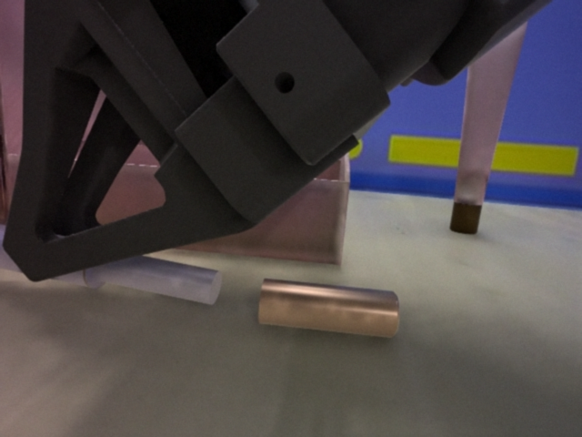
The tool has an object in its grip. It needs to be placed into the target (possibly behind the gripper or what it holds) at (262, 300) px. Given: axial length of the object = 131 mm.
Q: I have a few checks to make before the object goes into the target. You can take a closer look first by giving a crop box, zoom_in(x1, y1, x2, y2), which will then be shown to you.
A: zoom_in(60, 160, 280, 380)
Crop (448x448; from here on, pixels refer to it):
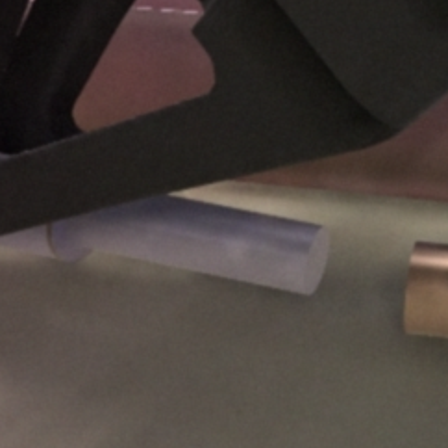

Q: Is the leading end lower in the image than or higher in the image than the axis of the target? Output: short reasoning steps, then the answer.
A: Leading end at [317, 260], target at [412, 286]
Gap along the axis ≈ 13.8 mm
Pushed straight in, it lands at [411, 269]
Its miss has a component of 16.2 px toward the top of the picture
Scale that way ≈ 7.09 px/mm
Offset = 16.2 / 7.09 = 2.3 mm
=> higher

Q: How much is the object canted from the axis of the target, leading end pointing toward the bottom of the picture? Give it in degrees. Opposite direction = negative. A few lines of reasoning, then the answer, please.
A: Leading end at [317, 260]
30 mm back along its center line: [126, 221]
If it were straight, that would be at [118, 239]
The difference has a component of 18.7 px toward the top of the picture
At about 6.92 px/mm, that's 18.7 / 6.92 = 2.7 mm
Its tail end leans asin(2.7 / 30) = 5° that way, so its leading end points toward the bottom of the picture
=> 5

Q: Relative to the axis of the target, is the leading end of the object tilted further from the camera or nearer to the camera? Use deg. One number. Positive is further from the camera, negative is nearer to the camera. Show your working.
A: Leading end at [317, 260]
30 mm back along its center line: [126, 221]
If it were straight, that would be at [118, 239]
The difference has a component of 3.8 px further from the camera
At about 3.45 px/mm, that's 3.8 / 3.45 = 1.1 mm
Its tail end leans asin(1.1 / 30) = 2° that way, so its leading end points nearer to the camera
=> -2
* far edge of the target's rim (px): [416, 286]
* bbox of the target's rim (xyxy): [405, 247, 418, 326]
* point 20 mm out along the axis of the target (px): [279, 272]
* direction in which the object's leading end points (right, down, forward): [0.98, 0.17, -0.12]
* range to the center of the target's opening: 11.0 cm
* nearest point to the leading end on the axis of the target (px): [319, 276]
